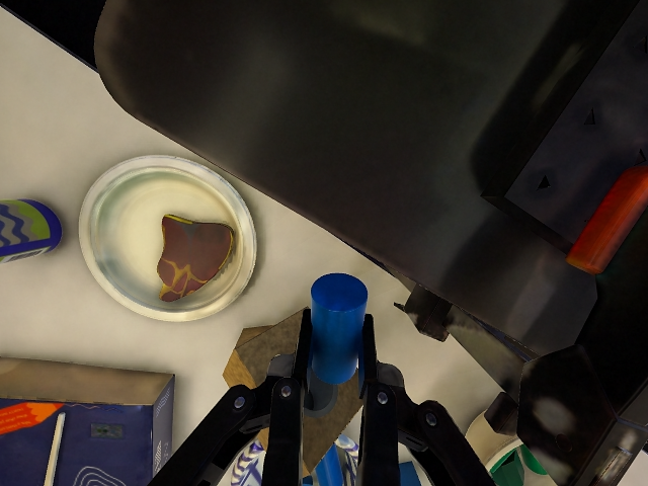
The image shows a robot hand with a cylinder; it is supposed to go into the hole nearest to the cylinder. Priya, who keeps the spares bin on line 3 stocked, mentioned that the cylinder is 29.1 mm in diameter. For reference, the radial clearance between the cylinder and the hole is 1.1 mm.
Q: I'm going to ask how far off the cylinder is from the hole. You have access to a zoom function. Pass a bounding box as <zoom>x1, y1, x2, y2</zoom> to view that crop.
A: <zoom>240, 230, 440, 430</zoom>
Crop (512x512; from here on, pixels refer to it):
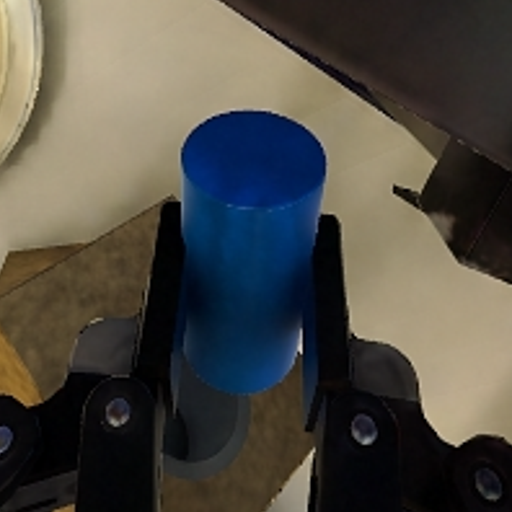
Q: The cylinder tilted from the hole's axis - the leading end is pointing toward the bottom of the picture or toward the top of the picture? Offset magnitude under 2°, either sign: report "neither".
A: down
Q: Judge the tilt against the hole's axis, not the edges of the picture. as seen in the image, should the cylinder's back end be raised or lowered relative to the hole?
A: it should be lowered.
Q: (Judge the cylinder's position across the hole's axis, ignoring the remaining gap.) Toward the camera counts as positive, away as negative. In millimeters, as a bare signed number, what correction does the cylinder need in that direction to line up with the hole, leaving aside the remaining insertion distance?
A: 1
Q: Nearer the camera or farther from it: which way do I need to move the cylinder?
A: Nearer the camera.
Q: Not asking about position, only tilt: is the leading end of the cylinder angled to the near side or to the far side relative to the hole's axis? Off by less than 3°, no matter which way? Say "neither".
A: far side
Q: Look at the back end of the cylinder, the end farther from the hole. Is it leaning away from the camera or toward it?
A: Toward it
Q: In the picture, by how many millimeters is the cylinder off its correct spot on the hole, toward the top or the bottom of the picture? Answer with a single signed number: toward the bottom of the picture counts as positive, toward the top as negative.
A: -1 mm
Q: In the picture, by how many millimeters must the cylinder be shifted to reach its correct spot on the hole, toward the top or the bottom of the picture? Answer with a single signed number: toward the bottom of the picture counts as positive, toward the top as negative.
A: +1 mm
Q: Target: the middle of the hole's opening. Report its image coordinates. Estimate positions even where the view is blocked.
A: [187, 395]
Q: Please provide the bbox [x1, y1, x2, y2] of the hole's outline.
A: [133, 337, 238, 461]
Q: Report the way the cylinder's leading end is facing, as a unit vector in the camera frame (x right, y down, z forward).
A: [-0.02, 0.86, 0.52]
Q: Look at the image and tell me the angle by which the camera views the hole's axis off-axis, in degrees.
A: 30°
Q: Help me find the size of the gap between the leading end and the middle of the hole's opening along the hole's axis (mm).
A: 33 mm
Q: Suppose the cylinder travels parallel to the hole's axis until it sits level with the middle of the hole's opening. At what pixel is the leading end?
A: [187, 387]
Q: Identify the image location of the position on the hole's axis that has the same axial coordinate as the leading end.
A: [240, 345]
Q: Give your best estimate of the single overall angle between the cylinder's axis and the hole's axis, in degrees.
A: 25°
